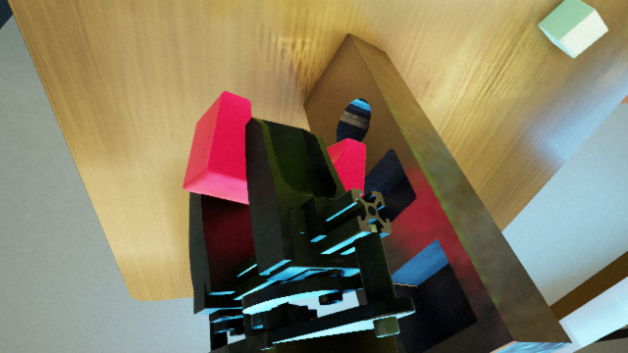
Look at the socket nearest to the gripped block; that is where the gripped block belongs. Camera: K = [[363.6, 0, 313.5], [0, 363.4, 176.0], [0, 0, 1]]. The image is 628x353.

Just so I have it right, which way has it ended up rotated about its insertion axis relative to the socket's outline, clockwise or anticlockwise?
Clockwise

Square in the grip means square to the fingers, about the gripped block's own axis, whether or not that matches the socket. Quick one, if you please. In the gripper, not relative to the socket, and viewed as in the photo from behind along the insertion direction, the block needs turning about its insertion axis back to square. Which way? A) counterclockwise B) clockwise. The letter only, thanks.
A

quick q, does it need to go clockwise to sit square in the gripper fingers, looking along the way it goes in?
no

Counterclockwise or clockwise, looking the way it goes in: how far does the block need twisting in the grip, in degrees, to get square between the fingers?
counterclockwise, 15 degrees
